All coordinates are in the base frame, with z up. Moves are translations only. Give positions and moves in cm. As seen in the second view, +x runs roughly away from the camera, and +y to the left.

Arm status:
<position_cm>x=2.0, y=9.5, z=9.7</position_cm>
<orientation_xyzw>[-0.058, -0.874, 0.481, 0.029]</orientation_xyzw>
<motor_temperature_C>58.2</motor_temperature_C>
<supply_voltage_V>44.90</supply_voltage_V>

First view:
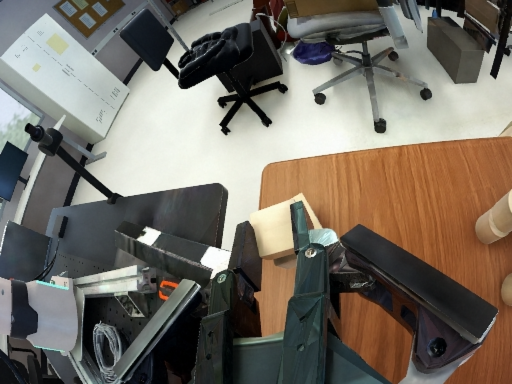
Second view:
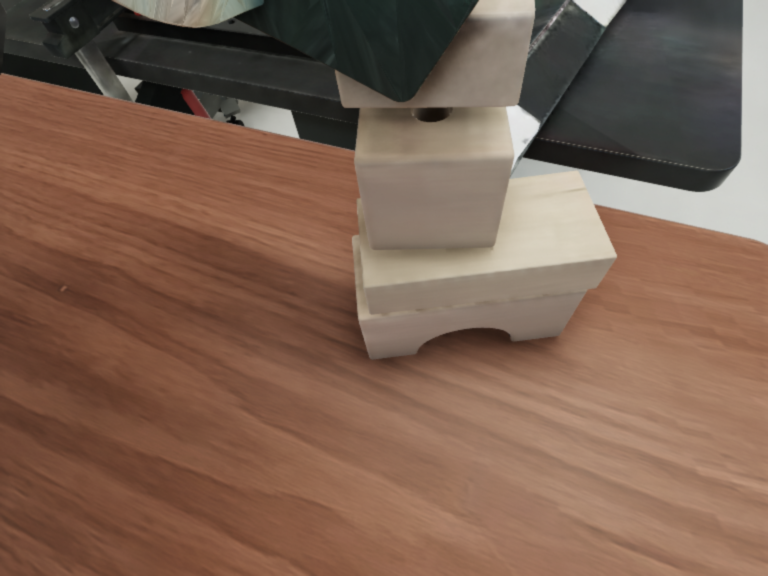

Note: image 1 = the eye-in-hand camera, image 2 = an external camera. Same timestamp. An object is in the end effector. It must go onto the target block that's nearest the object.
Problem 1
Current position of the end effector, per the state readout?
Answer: x=2.0, y=9.5, z=9.7
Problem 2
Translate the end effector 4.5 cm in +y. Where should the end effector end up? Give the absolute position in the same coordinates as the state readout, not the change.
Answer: x=2.0, y=14.0, z=9.7
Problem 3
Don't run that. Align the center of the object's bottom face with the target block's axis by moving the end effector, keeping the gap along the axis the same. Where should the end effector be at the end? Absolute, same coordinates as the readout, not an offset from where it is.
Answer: x=2.1, y=9.5, z=9.7
